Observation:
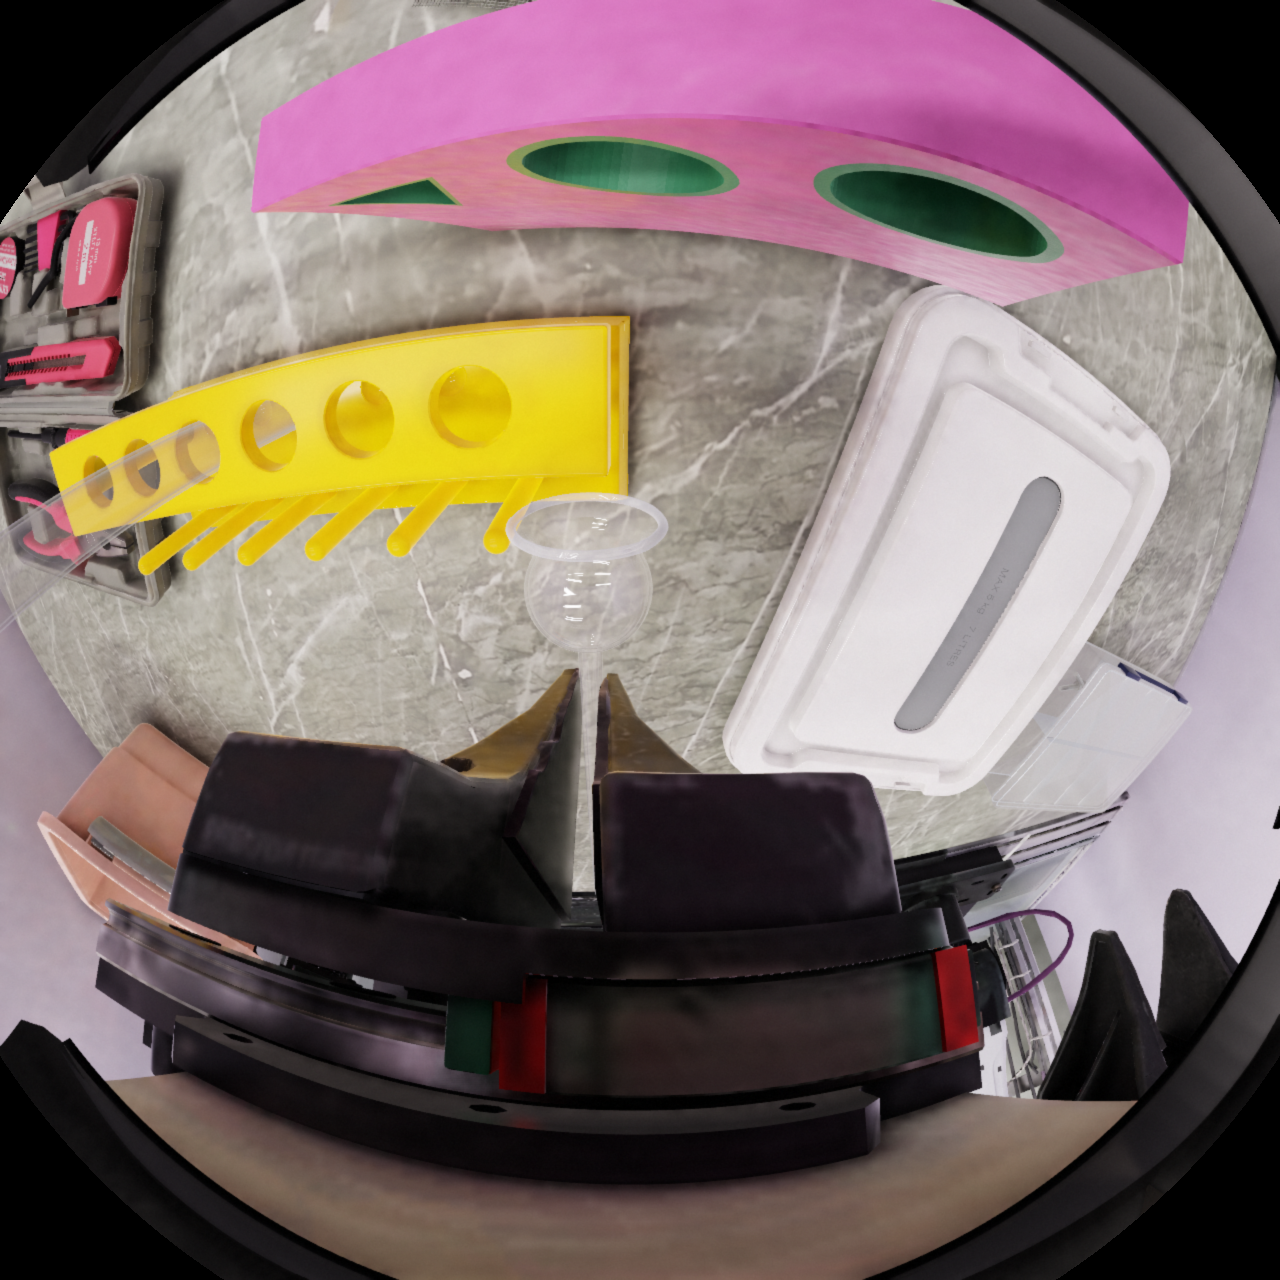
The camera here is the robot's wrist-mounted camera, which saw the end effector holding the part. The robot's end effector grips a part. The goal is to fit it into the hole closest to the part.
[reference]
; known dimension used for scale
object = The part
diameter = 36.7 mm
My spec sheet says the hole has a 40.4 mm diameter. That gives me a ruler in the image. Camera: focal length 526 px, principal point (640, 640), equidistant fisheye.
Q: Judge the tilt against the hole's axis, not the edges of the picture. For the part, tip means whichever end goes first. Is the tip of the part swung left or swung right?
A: It's swung left.

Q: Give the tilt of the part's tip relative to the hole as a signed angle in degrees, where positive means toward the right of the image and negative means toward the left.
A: -5°

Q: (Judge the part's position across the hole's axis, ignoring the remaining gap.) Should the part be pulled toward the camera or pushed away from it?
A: pushed

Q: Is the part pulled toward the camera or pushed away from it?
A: pulled
